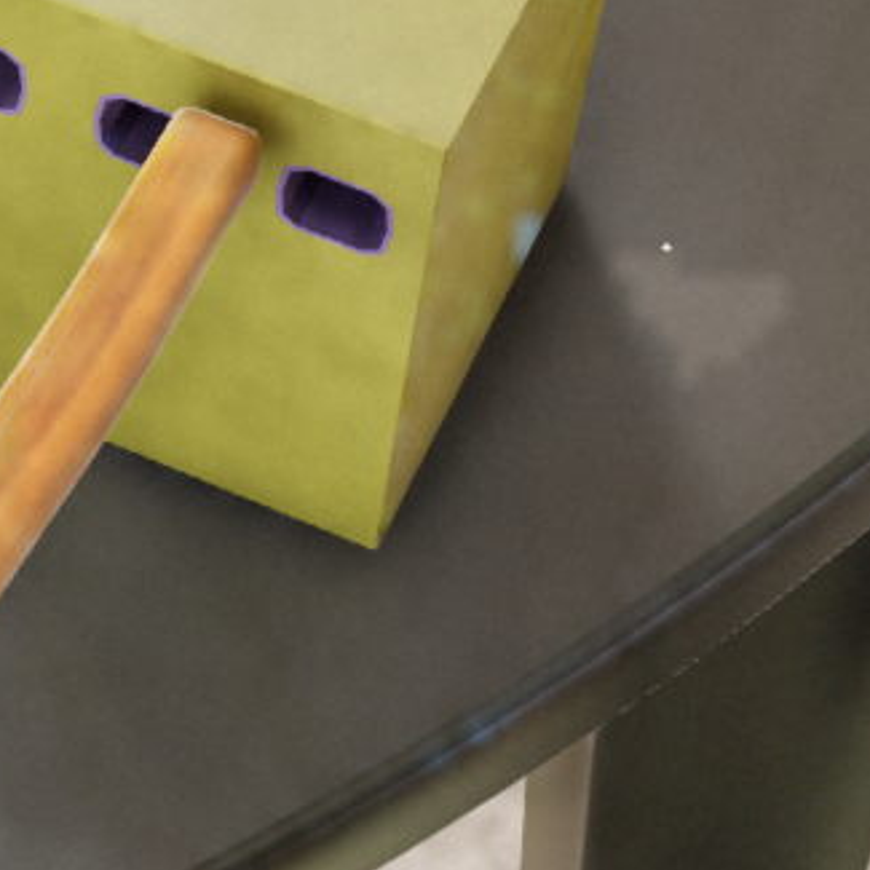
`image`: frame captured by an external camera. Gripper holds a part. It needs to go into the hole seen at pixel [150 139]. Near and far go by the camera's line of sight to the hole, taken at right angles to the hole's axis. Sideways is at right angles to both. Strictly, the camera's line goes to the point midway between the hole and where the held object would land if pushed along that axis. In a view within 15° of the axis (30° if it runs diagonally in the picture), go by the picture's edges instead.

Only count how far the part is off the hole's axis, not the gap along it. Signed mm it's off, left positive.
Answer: -5.7 mm
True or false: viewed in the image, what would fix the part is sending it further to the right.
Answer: False
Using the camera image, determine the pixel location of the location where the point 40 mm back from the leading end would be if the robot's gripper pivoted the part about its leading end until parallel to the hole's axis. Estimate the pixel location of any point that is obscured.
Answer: (38, 445)
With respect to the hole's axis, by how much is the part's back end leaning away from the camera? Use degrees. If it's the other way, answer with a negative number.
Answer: -6
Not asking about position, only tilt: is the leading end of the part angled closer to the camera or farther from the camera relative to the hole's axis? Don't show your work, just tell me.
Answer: Farther
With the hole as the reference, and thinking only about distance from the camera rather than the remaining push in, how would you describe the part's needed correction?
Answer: Further from the camera
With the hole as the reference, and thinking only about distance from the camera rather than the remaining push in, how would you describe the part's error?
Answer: Closer to the camera than the target
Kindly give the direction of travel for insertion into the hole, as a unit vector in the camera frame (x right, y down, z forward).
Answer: [0.40, -0.68, 0.61]
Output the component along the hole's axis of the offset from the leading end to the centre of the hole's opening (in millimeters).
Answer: 2.5 mm
